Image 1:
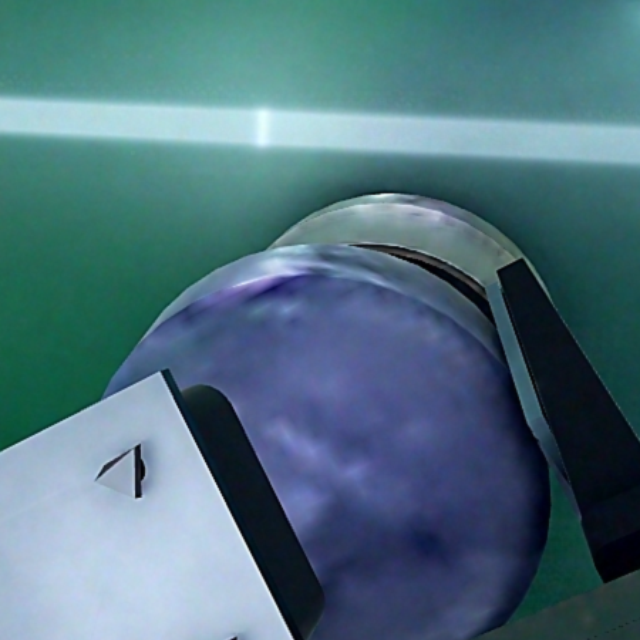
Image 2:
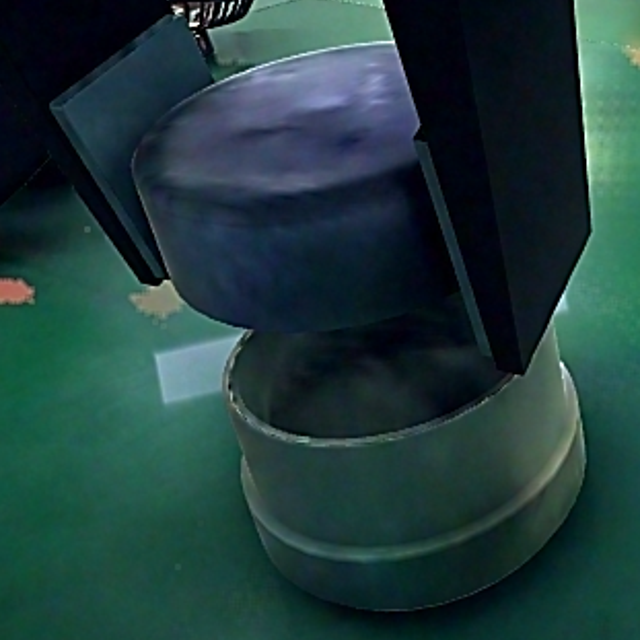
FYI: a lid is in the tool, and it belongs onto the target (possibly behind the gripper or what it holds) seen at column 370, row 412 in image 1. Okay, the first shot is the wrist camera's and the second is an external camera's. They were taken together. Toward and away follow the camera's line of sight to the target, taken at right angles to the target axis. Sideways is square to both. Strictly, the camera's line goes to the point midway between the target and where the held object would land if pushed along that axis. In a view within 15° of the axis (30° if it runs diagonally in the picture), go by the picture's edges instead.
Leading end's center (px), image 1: (323, 452)
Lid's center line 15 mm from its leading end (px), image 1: (315, 494)
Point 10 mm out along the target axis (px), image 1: (361, 433)
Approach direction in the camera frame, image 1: [0.18, -0.32, 0.93]
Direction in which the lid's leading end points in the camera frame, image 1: [0.08, -0.34, 0.94]
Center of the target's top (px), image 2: (386, 333)
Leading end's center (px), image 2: (353, 214)
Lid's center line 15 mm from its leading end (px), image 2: (335, 135)
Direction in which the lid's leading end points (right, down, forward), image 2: [0.14, 0.88, 0.46]
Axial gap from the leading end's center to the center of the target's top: 21.9 mm
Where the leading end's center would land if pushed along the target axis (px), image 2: (382, 322)
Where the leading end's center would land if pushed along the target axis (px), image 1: (347, 404)
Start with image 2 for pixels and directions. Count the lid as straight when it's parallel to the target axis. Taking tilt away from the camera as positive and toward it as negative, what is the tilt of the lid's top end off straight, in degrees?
-6°
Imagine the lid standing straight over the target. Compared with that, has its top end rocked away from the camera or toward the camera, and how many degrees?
Toward the camera, 6 degrees.
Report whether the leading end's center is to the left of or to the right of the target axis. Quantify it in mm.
0.4 mm left
